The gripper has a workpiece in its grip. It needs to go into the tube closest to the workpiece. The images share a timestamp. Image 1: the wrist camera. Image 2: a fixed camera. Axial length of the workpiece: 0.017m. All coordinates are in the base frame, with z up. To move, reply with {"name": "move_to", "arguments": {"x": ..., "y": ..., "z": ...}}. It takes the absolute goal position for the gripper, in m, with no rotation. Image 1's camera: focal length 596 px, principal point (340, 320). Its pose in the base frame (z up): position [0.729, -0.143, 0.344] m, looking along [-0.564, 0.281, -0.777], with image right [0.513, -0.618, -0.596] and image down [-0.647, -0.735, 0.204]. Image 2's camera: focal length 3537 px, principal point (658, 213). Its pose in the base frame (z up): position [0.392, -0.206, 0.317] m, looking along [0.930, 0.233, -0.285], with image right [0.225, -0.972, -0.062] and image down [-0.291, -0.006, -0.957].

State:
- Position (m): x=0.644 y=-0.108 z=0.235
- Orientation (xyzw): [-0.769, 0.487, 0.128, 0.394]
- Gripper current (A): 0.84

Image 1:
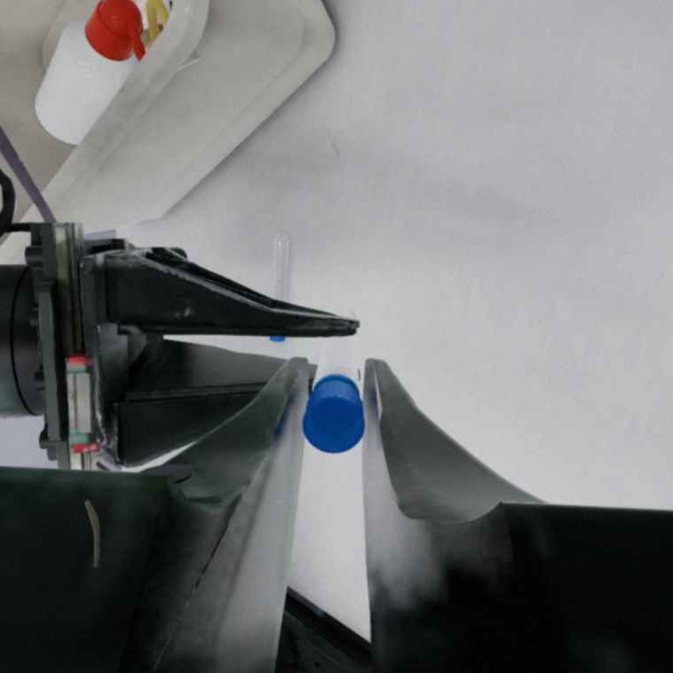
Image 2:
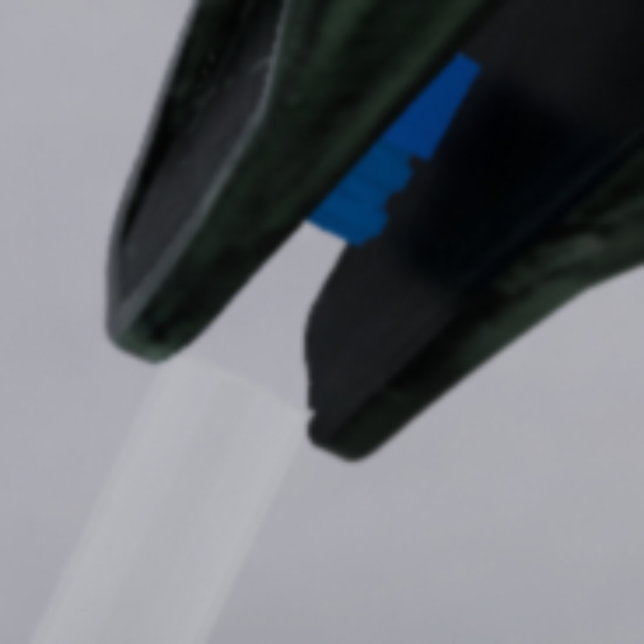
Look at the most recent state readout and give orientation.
[-0.769, 0.487, 0.128, 0.394]
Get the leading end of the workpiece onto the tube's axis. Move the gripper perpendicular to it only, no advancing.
{"name": "move_to", "arguments": {"x": 0.642, "y": -0.110, "z": 0.235}}
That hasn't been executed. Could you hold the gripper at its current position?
{"name": "move_to", "arguments": {"x": 0.644, "y": -0.108, "z": 0.235}}
